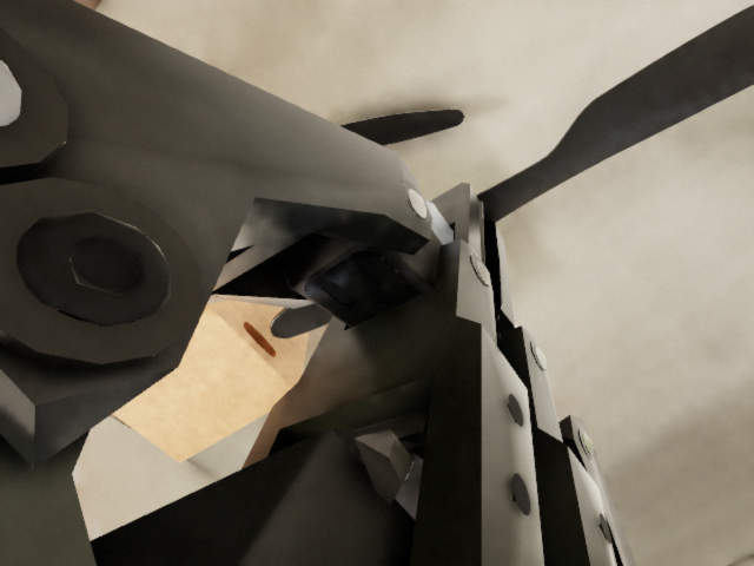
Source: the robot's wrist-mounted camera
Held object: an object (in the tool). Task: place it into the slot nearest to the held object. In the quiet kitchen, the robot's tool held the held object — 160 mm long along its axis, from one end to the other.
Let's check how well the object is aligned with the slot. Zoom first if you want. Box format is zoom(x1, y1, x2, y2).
zoom(230, 280, 350, 400)
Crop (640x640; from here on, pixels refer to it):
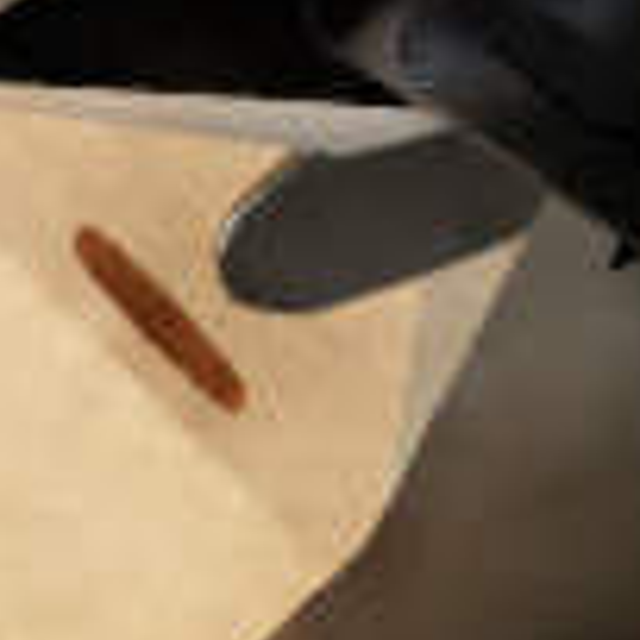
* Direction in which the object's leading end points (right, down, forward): [-0.82, 0.48, 0.32]

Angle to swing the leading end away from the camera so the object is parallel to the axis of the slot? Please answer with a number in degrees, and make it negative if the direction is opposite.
-5

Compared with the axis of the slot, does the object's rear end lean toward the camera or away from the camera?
Toward
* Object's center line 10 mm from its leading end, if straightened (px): x=364, y=202
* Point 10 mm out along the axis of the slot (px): x=292, y=238

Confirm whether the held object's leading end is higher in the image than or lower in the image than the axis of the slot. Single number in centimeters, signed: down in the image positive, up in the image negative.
0.04
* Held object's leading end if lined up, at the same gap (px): x=227, y=279
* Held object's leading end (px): x=232, y=285
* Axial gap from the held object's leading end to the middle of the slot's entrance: 0.50 cm

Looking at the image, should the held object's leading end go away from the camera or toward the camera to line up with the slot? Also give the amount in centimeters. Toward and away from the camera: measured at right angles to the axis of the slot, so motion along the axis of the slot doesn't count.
Toward, 0.01 cm
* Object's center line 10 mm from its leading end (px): x=360, y=209
